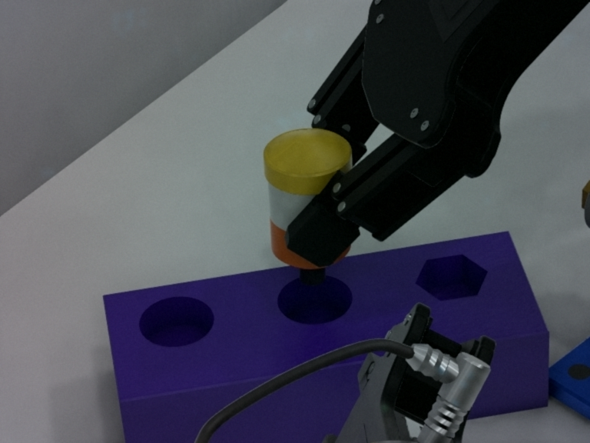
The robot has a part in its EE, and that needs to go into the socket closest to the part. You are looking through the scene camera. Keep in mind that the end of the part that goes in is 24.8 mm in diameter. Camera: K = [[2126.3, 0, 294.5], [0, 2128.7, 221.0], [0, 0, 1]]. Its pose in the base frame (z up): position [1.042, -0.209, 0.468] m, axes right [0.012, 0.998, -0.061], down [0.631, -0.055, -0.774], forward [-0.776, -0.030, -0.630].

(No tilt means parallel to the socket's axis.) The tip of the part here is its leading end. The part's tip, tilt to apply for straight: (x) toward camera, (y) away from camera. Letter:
y

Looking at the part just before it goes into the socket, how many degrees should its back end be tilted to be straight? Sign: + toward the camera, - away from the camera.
+4°

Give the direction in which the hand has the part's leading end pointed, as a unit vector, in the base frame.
[0.07, -0.02, -1.00]

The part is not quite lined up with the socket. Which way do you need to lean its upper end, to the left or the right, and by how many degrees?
To the left, 2°

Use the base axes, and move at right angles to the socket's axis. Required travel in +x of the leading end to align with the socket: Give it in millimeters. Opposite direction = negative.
-0.3

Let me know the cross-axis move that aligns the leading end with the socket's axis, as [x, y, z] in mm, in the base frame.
[-0.3, 0.3, 0.0]

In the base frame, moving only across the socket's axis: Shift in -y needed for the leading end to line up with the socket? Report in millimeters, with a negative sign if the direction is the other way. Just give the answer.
-0.3

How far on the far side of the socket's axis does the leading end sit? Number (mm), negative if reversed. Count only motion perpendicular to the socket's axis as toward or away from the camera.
-0.3
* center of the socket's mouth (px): (314, 299)
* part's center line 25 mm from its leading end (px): (310, 218)
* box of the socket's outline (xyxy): [277, 274, 352, 324]
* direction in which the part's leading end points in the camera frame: [0.04, 0.82, 0.57]
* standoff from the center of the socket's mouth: 9.4 mm
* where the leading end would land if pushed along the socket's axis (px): (314, 299)
